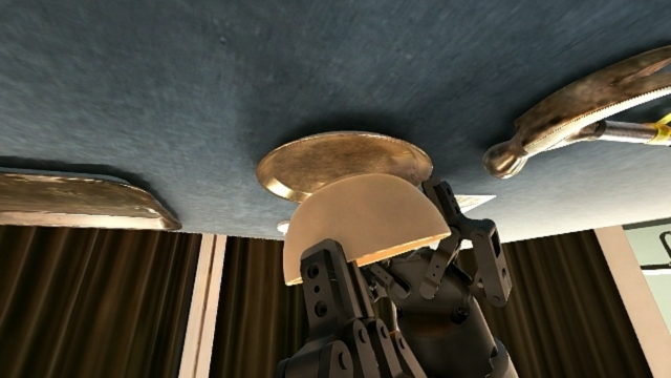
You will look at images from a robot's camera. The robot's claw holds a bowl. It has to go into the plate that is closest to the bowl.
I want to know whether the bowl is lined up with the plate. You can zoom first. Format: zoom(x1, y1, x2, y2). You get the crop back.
zoom(220, 0, 580, 360)
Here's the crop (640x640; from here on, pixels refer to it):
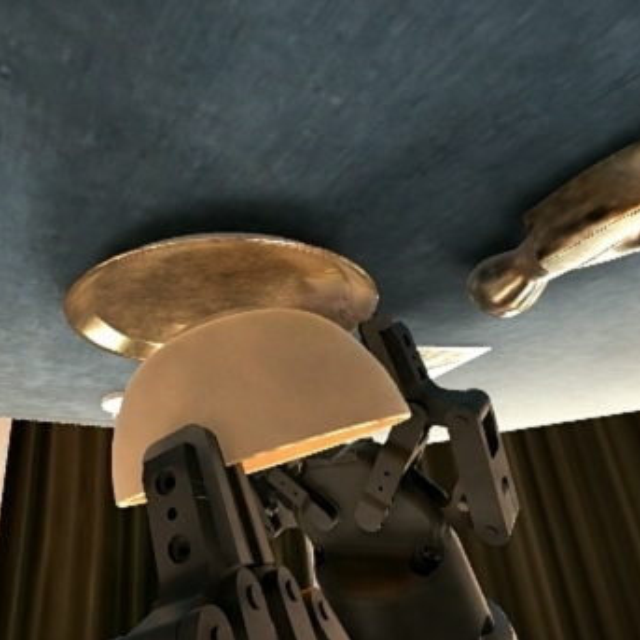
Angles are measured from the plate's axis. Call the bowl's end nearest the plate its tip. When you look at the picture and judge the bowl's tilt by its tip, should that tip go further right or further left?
The tip should go further right.
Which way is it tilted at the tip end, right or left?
left
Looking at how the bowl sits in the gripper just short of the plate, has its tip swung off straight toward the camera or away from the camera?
Its tip has swung 2° toward the camera.
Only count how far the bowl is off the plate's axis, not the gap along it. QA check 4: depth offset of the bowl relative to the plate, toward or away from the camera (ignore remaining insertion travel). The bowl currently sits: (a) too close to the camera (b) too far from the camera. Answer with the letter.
a
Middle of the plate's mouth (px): (220, 322)
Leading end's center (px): (222, 333)
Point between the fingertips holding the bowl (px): (193, 464)
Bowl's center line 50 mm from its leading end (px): (258, 445)
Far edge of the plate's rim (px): (222, 365)
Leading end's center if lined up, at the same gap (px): (221, 340)
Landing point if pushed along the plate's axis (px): (221, 313)
